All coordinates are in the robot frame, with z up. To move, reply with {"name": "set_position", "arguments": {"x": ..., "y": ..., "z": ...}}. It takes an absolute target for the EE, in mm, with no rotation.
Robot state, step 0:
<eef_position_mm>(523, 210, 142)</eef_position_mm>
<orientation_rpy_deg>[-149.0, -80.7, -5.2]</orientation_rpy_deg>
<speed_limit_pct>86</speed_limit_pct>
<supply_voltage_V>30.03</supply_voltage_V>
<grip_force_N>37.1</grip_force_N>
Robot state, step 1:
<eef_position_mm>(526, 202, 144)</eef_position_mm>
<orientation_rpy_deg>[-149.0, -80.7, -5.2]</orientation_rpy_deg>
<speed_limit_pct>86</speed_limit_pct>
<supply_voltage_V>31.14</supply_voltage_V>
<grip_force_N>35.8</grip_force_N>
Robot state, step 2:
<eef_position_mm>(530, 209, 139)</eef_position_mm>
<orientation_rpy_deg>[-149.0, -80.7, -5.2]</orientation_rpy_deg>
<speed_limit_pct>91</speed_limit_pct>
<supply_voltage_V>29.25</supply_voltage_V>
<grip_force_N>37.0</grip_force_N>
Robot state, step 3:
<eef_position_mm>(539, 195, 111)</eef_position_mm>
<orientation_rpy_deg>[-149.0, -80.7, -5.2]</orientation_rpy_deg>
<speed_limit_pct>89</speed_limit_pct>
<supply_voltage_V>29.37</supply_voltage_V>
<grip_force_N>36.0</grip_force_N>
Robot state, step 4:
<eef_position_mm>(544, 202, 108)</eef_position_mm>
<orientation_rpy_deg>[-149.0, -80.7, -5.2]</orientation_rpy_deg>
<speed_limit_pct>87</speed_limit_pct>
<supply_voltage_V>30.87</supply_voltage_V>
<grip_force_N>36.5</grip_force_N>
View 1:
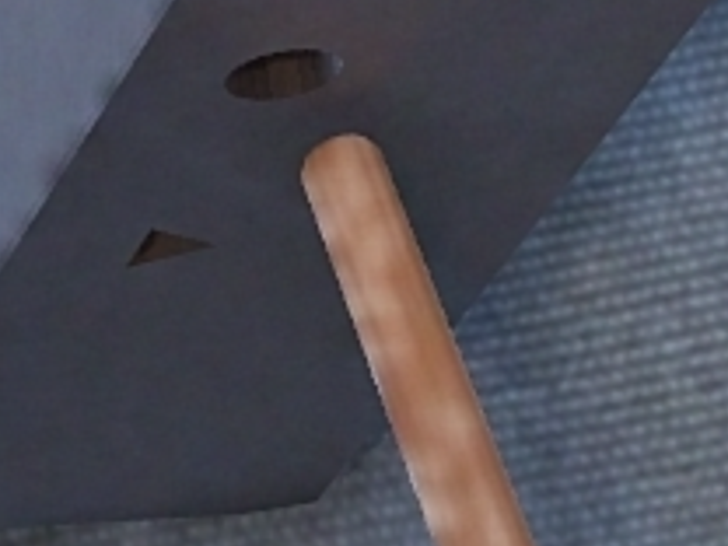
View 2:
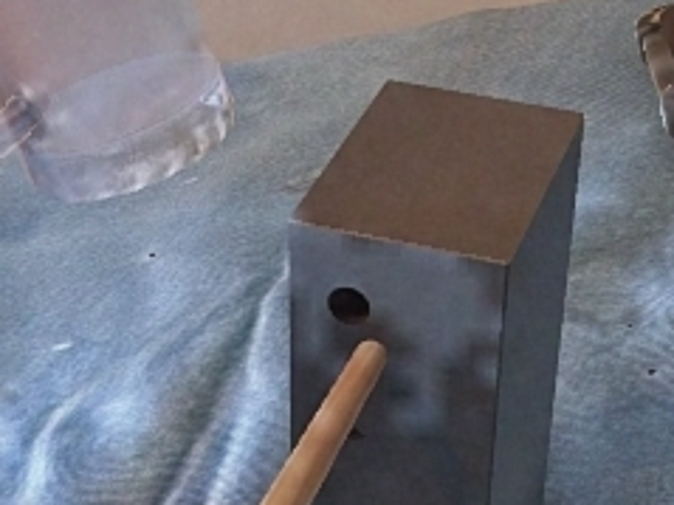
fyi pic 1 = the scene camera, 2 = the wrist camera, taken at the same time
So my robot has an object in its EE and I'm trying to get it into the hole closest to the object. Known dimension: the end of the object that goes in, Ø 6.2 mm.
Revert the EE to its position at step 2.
{"name": "set_position", "arguments": {"x": 530, "y": 209, "z": 139}}
